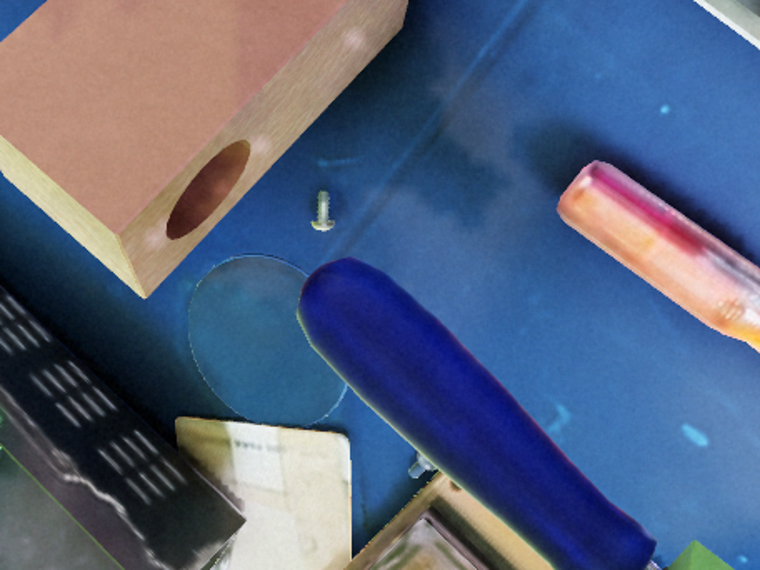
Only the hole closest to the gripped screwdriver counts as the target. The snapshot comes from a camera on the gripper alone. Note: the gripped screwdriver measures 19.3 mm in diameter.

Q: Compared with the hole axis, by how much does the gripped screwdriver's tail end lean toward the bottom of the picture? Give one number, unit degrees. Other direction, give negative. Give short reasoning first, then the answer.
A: Leading end at (315, 277)
50 mm back along its center line: (528, 483)
If it were straight, that would be at (542, 463)
The difference has a component of 23.9 px toward the bottom of the picture
At about 6.02 px/mm, that's 23.9 / 6.02 = 4.0 mm
Its tail end leans asin(4.0 / 50) = 5° that way, so its leading end points toward the top of the picture
Final answer: 5

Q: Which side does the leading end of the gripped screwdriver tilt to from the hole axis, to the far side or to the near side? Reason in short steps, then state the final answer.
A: If it were straight, the gripped screwdriver would be seen about 81° from end-on
It's seen about 74° from end-on
Its tail end leans 81 - 74 = 7° to the near side, so its leading end points to the far side
Final answer: Far side

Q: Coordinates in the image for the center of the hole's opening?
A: (209, 190)

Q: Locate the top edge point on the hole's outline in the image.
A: (249, 141)

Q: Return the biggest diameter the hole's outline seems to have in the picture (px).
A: 126

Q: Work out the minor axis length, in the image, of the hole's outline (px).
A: 37

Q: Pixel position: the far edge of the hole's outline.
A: (222, 201)

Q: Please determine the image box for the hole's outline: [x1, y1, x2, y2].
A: [165, 139, 250, 240]

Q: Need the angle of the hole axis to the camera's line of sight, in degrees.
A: 73

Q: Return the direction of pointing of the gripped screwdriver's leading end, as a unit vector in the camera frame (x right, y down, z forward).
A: [-0.66, -0.64, 0.39]

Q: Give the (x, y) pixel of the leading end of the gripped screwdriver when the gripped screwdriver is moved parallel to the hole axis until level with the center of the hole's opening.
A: (209, 190)

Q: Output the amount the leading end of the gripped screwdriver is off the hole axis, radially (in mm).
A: 0.1
